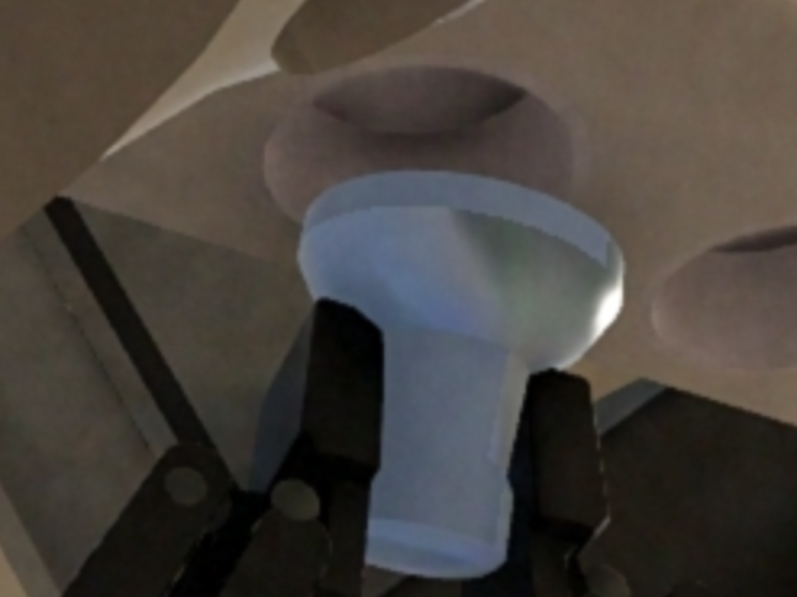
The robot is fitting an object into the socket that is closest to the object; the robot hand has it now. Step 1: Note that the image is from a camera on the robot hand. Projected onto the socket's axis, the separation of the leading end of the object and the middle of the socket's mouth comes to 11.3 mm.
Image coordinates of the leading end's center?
(462, 250)
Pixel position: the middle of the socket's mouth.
(419, 169)
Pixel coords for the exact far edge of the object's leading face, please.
(467, 314)
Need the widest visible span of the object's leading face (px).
322
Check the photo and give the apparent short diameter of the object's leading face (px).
138
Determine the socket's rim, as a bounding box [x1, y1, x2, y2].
[264, 66, 574, 255]
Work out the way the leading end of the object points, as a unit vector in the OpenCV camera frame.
[0.16, -0.83, 0.53]
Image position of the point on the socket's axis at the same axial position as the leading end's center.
(421, 251)
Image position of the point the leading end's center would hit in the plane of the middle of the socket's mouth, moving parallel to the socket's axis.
(457, 168)
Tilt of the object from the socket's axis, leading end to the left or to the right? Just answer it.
right
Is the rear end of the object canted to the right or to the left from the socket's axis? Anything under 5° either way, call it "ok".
left
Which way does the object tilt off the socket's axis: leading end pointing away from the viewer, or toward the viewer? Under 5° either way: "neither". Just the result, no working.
toward
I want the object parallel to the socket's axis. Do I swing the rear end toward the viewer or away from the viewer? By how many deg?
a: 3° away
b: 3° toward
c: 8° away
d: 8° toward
d
